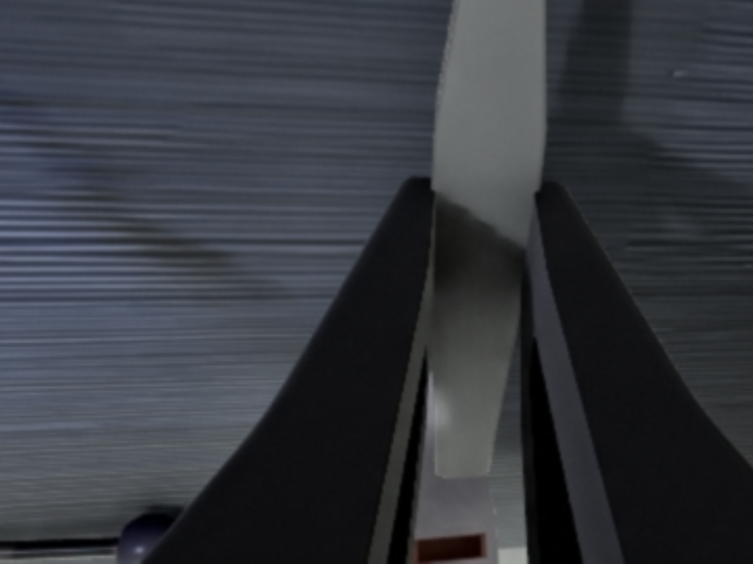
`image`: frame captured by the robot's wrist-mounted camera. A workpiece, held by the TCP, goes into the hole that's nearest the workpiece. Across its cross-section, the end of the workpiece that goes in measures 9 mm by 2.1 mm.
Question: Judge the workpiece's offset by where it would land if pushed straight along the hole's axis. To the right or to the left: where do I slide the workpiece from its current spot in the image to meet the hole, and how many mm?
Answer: To the left, 0.7 mm
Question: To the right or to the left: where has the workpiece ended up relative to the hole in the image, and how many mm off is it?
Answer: To the right, 0.7 mm
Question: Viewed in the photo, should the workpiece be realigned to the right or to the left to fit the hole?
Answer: Left
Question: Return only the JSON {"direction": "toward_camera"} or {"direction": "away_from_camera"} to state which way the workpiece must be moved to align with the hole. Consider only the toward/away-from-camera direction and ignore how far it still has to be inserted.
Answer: {"direction": "toward_camera"}
